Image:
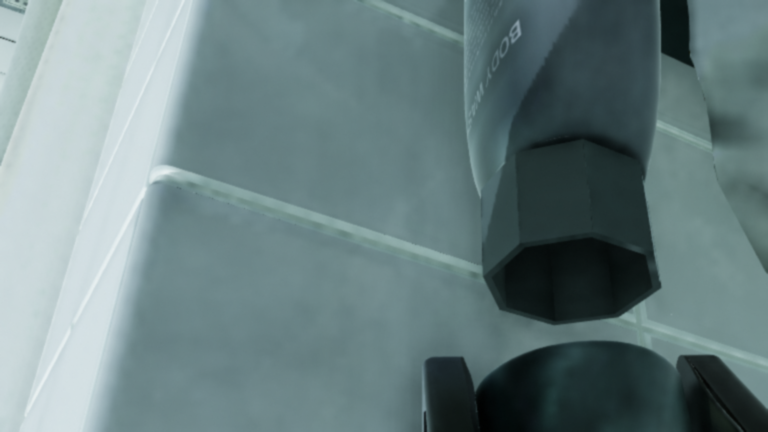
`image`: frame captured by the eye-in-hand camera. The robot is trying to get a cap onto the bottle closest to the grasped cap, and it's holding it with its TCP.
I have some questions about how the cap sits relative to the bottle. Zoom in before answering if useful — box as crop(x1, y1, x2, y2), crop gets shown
crop(450, 152, 730, 432)
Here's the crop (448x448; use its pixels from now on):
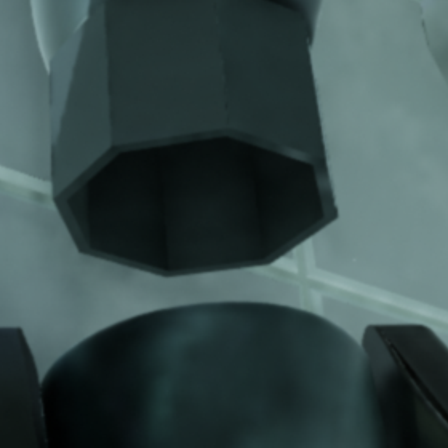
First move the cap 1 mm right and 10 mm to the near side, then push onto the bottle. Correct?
No. Swing the cap's rear end 3.3 deg left, pivoting on its leading end. Then make that move, and slide it straight on.
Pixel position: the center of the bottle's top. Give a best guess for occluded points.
[197, 209]
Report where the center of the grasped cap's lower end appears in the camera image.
[198, 372]
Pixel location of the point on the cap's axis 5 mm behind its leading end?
[205, 415]
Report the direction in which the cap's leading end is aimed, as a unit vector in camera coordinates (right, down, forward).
[-0.01, -0.81, 0.59]
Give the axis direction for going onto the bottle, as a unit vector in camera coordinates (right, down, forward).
[0.04, -0.81, 0.58]
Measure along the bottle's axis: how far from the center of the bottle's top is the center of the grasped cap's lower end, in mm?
15 mm
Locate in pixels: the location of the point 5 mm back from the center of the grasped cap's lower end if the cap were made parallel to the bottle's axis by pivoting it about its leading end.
[202, 415]
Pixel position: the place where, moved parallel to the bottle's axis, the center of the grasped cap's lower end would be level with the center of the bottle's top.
[188, 255]
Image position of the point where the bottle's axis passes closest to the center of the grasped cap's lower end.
[208, 330]
